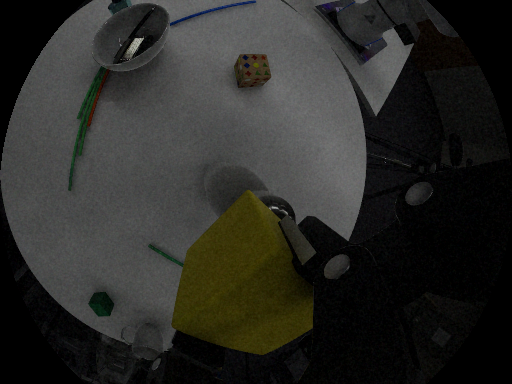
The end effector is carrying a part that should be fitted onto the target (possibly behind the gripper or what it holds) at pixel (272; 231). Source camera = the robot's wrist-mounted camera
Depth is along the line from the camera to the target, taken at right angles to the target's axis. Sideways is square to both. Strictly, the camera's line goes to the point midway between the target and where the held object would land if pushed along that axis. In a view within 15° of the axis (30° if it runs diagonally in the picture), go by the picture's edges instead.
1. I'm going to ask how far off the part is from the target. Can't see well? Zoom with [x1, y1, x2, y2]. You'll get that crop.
[130, 140, 350, 360]
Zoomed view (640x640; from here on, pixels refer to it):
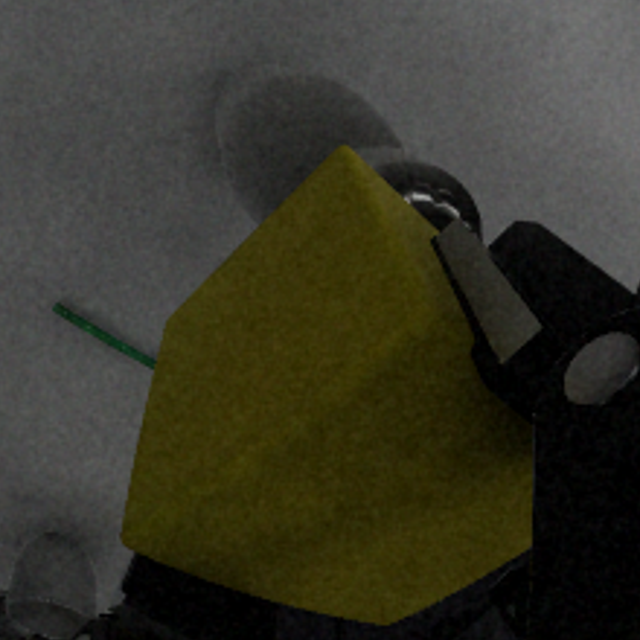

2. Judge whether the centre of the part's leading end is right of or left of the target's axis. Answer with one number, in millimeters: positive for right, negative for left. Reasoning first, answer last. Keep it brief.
Leading end at (341, 312), target at (415, 264)
Gap along the axis ≈ 10.1 mm
Pushed straight on, it lands at (328, 289)
Its miss has a component of 84.2 px left
Scale that way ≈ 4.62 px/mm
Offset = 84.2 / 4.62 = 18.2 mm
Answer: -18.2

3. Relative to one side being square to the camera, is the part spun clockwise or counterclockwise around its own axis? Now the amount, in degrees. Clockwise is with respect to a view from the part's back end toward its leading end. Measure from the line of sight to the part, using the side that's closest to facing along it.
Counterclockwise, 34°

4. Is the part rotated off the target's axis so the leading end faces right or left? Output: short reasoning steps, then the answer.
Leading end at (341, 312)
50 mm back along its center line: (402, 533)
If it were straight, that would be at (460, 501)
The difference has a component of 65.8 px left
At about 8.16 px/mm, that's 65.8 / 8.16 = 8.1 mm
Its back end leans asin(8.1 / 50) = 9° that way, so its leading end points right
Answer: Right

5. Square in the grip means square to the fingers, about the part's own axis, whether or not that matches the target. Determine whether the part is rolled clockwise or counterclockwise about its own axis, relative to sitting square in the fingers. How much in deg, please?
Counterclockwise, 2°

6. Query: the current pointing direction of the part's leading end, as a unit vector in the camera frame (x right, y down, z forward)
[-0.18, -0.29, 0.94]
